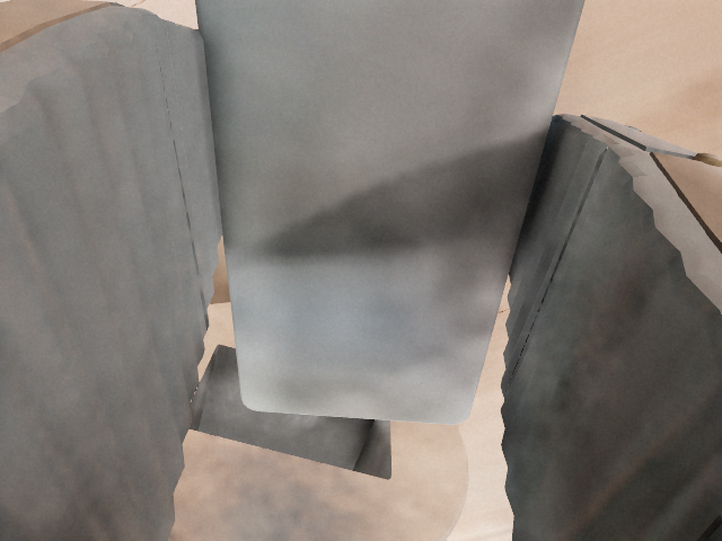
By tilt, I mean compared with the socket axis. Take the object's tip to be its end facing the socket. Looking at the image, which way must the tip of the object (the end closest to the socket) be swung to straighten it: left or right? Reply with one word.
left
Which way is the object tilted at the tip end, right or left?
Right
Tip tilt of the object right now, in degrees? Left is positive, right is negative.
-13°
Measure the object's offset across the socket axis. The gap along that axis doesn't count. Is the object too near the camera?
Yes
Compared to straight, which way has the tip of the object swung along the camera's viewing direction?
Away from the camera
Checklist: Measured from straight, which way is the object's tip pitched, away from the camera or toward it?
The tip is pitched 12° away from the camera.
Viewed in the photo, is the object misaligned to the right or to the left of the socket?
Right
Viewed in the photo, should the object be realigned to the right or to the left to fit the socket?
Left
